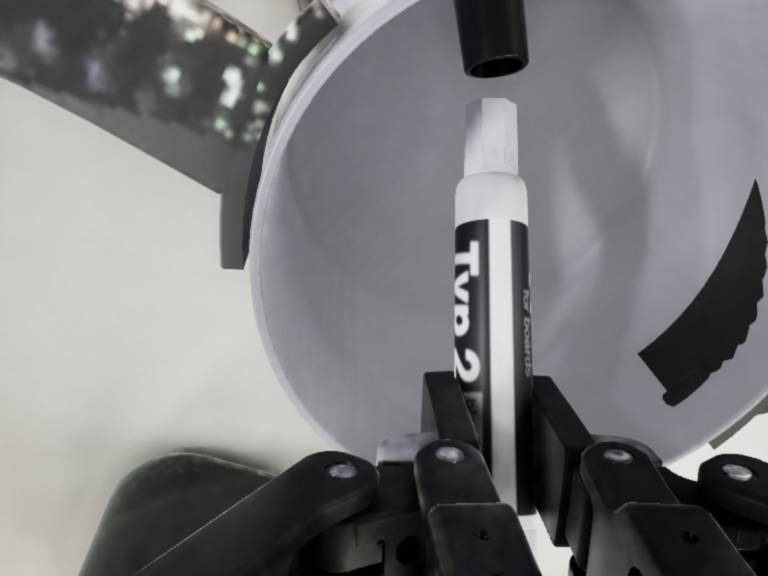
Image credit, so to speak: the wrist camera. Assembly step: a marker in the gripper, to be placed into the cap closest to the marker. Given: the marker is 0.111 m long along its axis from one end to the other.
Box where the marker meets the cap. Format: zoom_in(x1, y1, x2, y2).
zoom_in(360, 0, 680, 320)
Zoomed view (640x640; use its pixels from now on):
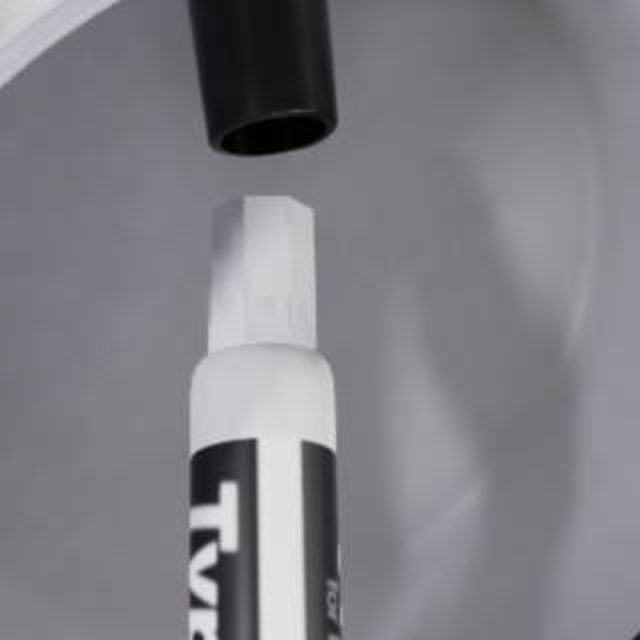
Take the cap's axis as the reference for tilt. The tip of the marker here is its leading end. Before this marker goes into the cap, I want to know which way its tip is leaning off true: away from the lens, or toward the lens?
Away from the lens
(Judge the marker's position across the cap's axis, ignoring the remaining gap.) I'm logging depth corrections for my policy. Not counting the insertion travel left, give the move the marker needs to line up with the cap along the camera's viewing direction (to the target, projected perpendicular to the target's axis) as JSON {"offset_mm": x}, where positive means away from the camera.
{"offset_mm": 4.1}
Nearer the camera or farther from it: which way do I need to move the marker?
Farther from it.
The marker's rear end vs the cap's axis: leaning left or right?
left
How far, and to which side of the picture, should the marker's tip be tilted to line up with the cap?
5° to the left
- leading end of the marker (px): (259, 219)
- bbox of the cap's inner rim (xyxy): [220, 115, 326, 155]
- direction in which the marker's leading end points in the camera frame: [0.02, -0.98, 0.21]
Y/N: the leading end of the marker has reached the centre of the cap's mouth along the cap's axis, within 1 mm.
no
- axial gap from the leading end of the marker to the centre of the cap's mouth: 11.3 mm
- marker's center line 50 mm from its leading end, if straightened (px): (305, 628)
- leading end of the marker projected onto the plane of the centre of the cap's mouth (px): (249, 129)
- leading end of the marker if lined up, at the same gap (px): (283, 225)
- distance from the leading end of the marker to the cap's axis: 4.9 mm
